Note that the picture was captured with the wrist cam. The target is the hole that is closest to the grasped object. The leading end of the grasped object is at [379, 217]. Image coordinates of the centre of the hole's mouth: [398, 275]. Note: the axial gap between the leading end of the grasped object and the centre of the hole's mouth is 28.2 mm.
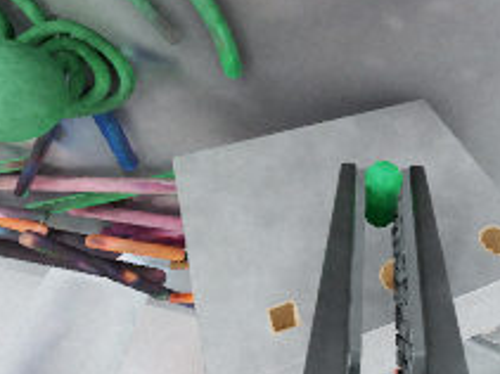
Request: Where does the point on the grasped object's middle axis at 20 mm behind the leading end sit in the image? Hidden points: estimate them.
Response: [384, 172]
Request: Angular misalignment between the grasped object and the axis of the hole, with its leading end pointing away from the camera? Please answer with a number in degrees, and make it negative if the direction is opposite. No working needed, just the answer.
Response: 5
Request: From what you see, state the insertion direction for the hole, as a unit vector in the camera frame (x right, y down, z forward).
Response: [-0.03, 0.74, 0.67]
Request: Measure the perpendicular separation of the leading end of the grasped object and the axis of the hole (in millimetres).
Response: 7.7 mm
